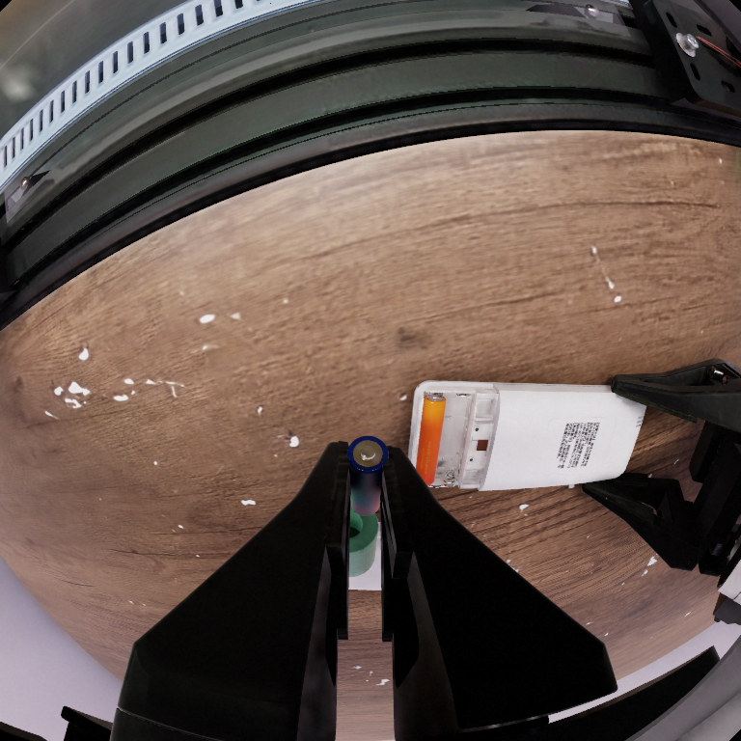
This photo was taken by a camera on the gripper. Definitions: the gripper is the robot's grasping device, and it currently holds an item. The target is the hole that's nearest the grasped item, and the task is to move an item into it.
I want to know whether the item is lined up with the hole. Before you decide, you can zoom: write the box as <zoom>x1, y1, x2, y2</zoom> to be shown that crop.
<zoom>300, 390, 470, 560</zoom>
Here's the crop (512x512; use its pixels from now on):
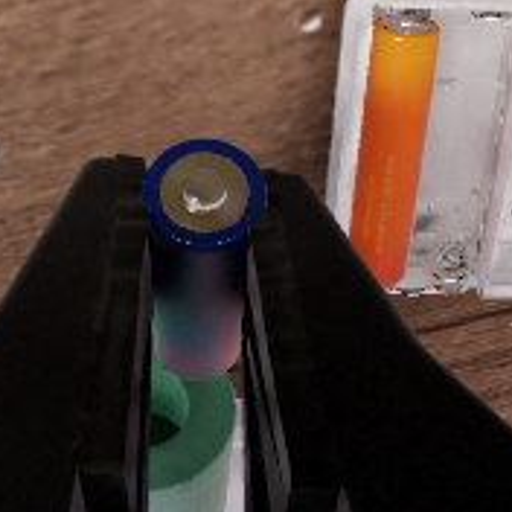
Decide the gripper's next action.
Tilt the item's tail end 10° to the far side, pivoting on its leading end. Move the item 7 mm left and 4 mm to the near side. Then slide it straight in.
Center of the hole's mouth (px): (141, 404)
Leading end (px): (197, 341)
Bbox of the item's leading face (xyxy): [153, 300, 241, 382]
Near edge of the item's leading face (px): (199, 382)
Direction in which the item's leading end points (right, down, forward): [-0.03, 0.61, 0.79]
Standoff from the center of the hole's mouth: 10 mm
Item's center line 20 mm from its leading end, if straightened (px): (199, 255)
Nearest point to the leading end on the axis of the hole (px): (138, 371)
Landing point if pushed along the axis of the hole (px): (196, 376)
